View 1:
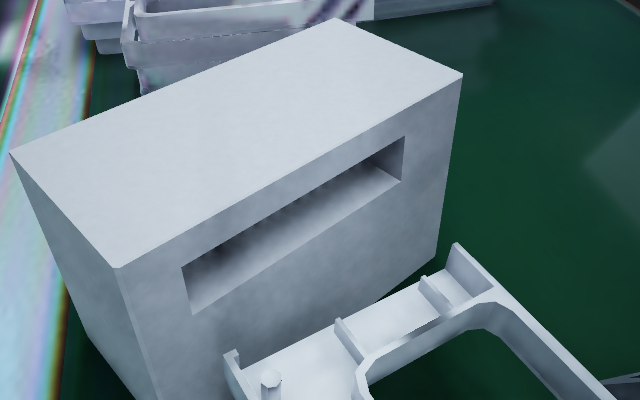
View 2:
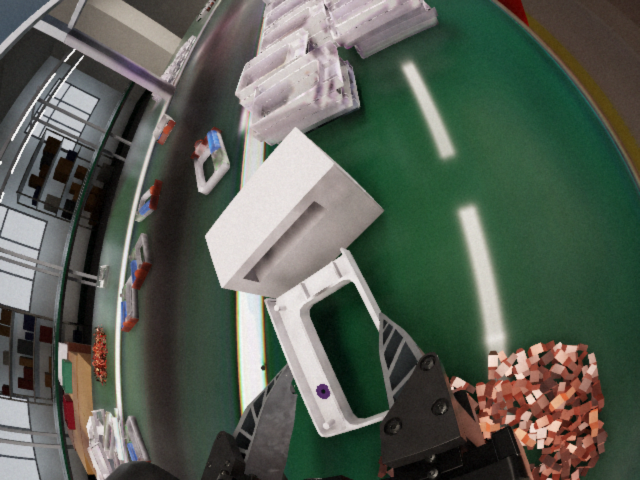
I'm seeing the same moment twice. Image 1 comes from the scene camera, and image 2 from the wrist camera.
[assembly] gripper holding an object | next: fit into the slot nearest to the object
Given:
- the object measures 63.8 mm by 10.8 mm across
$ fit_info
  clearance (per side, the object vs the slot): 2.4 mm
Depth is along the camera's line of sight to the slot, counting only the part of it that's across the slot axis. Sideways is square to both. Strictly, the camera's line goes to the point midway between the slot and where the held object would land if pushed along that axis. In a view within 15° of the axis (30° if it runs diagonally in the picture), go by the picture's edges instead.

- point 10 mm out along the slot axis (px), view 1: (336, 239)
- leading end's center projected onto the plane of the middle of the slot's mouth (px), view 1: (295, 263)
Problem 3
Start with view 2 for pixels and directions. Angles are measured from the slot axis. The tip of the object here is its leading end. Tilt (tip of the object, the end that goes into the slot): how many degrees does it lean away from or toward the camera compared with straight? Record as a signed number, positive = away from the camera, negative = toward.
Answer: -9°
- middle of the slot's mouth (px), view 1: (307, 217)
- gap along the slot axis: 19.2 mm
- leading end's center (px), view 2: (304, 277)
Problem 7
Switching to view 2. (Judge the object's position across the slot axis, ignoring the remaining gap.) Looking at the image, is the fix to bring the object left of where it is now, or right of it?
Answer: The fix is to bring it left.
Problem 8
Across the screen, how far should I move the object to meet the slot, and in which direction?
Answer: 1.2 mm to the left
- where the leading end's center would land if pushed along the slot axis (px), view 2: (292, 255)
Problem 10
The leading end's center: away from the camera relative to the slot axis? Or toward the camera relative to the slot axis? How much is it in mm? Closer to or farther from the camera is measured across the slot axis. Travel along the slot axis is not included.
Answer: away, 13.2 mm
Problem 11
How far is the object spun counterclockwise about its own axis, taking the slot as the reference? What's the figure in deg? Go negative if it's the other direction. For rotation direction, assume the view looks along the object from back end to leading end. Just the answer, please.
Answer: -1
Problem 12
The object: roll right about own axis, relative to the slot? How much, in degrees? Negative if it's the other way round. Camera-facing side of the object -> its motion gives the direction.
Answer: 1
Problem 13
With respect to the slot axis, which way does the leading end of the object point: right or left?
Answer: right
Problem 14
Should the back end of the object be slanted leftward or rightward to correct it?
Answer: It should be slanted rightward.
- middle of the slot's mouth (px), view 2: (284, 245)
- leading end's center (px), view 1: (349, 307)
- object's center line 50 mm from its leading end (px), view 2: (337, 351)
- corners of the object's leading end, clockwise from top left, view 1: (222, 354), (457, 241), (448, 269), (225, 381)
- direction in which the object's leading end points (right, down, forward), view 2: [-0.39, -0.81, 0.45]
